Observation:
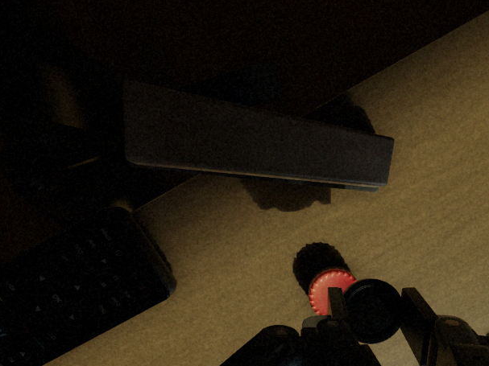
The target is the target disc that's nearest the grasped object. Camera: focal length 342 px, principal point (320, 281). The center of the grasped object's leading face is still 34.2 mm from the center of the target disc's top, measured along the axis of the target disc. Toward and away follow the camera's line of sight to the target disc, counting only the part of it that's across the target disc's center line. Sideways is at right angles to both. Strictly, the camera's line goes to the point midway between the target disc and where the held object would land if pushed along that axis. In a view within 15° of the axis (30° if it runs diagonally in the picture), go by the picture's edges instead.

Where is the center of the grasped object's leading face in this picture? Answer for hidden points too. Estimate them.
(369, 309)

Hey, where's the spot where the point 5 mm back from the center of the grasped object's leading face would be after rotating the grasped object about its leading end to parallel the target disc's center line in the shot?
(371, 313)

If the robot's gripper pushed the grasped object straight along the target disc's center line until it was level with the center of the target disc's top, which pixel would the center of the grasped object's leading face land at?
(355, 289)

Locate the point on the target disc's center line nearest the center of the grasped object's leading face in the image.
(345, 318)

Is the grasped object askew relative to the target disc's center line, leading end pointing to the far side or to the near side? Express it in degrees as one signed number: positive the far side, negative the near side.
+13

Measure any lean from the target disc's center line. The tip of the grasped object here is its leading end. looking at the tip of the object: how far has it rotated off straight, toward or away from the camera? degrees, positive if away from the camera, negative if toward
+13°

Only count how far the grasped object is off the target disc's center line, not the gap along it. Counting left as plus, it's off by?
-12.7 mm

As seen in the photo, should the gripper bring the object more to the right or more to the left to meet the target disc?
It should bring it more to the left.
